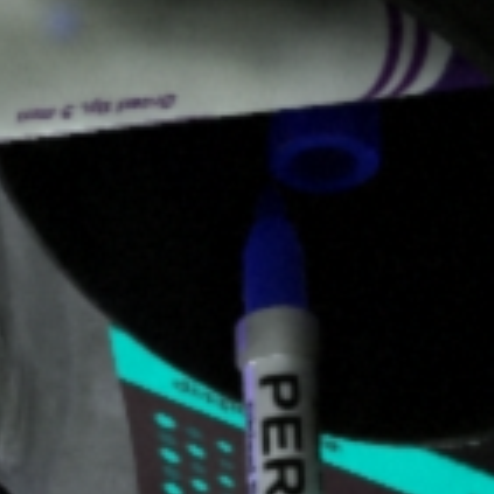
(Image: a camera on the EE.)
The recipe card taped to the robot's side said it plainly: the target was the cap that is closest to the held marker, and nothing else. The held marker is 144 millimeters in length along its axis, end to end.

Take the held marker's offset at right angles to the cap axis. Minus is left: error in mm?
-7.5 mm

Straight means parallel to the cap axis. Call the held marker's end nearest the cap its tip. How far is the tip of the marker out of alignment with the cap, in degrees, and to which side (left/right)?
5 degrees, left

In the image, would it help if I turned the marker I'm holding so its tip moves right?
Yes

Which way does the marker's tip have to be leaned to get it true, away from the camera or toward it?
Toward

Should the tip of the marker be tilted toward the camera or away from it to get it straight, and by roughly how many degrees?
Toward the camera, 6°
